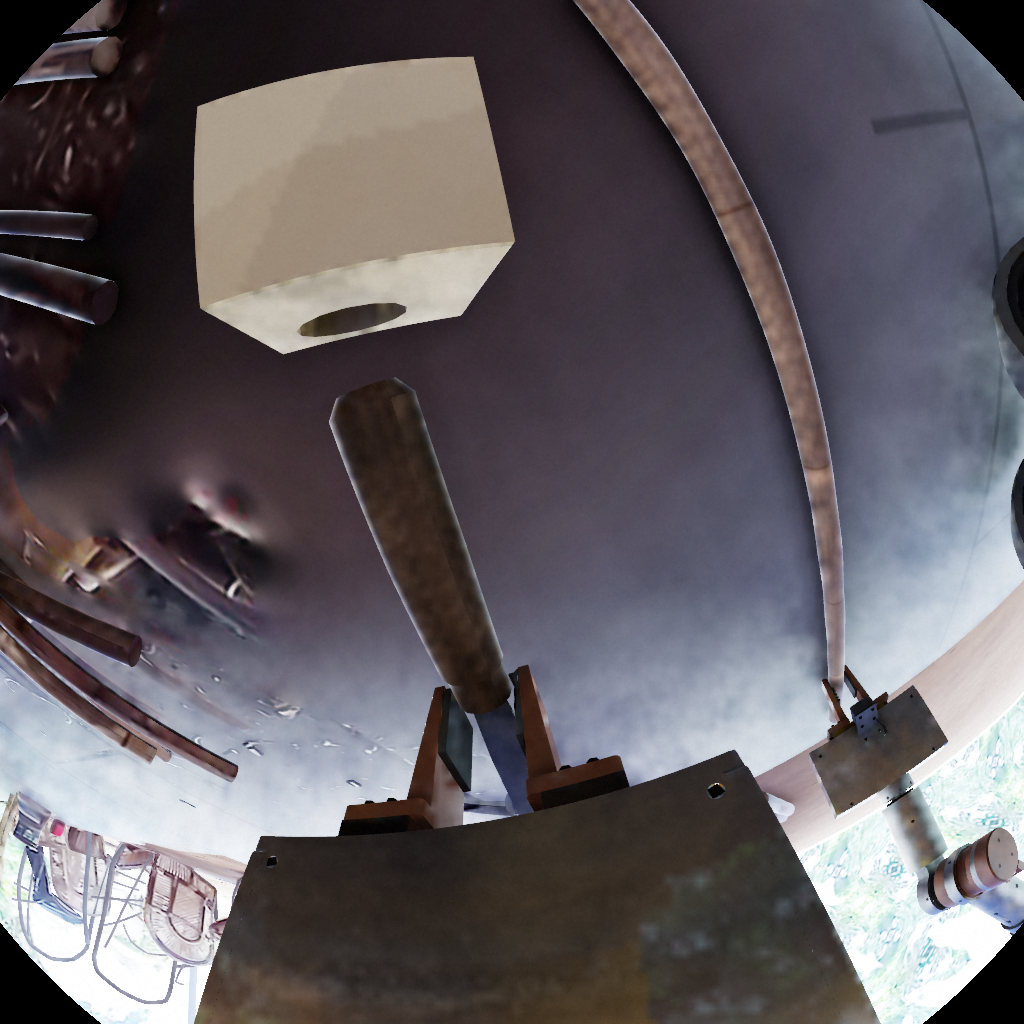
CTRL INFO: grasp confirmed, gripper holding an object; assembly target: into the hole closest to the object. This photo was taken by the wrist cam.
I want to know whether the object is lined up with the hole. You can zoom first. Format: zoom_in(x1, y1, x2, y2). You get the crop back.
zoom_in(130, 170, 710, 750)
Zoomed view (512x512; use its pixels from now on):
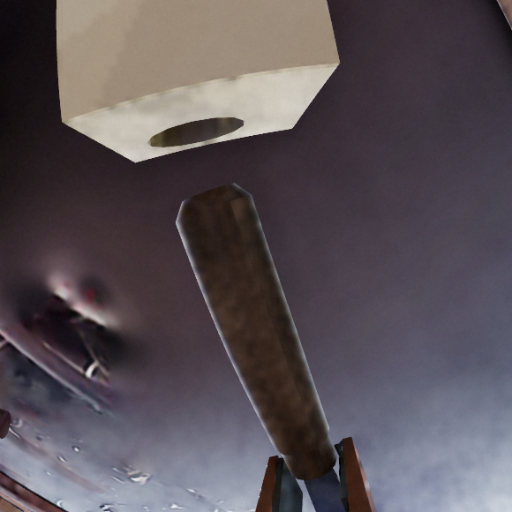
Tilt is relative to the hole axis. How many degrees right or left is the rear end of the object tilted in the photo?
7° right.
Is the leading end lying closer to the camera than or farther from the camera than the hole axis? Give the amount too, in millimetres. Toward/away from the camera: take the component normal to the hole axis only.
12.5 mm farther
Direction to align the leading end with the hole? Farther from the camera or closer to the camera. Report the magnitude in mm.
12.5 mm closer
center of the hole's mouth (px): (196, 133)
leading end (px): (208, 192)
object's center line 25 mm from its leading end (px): (230, 258)
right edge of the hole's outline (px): (244, 123)
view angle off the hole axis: 77 deg
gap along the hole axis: 19.5 mm
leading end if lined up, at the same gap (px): (206, 190)
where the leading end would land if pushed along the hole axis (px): (198, 140)
